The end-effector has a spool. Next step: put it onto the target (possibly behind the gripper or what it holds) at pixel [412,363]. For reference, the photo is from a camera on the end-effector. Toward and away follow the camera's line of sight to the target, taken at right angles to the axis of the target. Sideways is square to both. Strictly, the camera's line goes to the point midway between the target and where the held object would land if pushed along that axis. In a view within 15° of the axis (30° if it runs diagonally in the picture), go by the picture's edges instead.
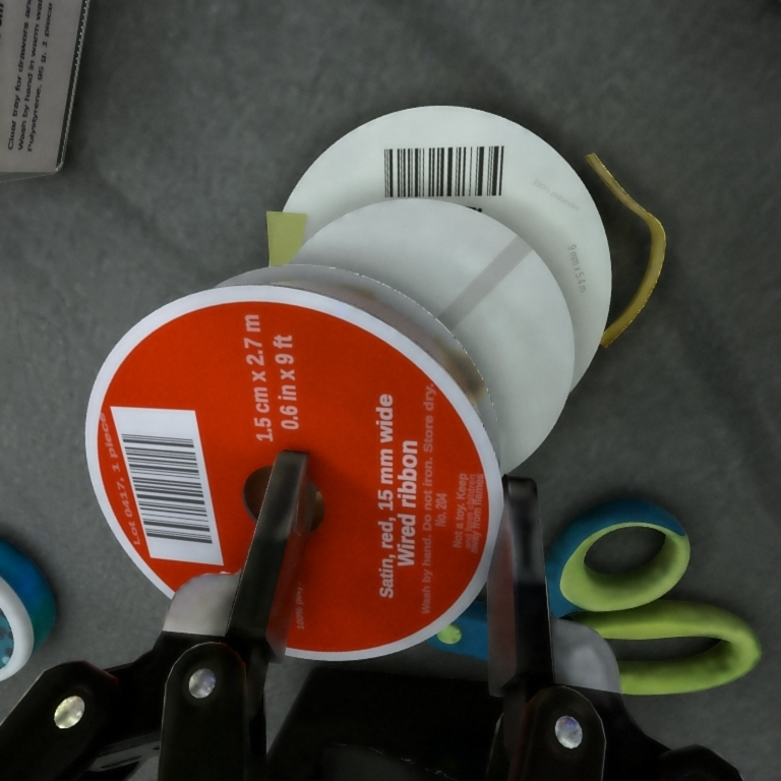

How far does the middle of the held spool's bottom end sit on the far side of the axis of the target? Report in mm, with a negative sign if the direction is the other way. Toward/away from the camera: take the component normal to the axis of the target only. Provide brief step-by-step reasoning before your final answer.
Leading end at [316, 449], target at [412, 363]
Gap along the axis ≈ 5.7 mm
Pushed straight on, it lands at [321, 440]
Its miss has a component of 108.5 px away from the camera
Scale that way ≈ 3.32 px/mm
Offset = 108.5 / 3.32 = 32.7 mm
Answer: +32.7
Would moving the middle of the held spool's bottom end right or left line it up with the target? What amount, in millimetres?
Right, 13.2 mm
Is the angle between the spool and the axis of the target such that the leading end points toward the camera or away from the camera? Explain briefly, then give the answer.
Leading end at [316, 449]
10 mm back along its center line: [304, 468]
If it were straight, that would be at [305, 466]
The difference has a component of 2.2 px away from the camera
At about 3.31 px/mm, that's 2.2 / 3.31 = 0.7 mm
Its tail end leans asin(0.7 / 10) = 4° that way, so its leading end points toward the camera
Answer: Toward
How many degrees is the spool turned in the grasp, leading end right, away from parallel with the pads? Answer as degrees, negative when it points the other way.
+6
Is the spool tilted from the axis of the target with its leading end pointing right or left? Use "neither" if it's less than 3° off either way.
neither
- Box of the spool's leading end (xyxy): [150, 265, 499, 589]
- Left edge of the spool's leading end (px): [152, 368]
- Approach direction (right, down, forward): [0.13, -0.34, 0.93]
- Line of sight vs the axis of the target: 18°
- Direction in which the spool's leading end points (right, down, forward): [0.18, -0.39, 0.91]
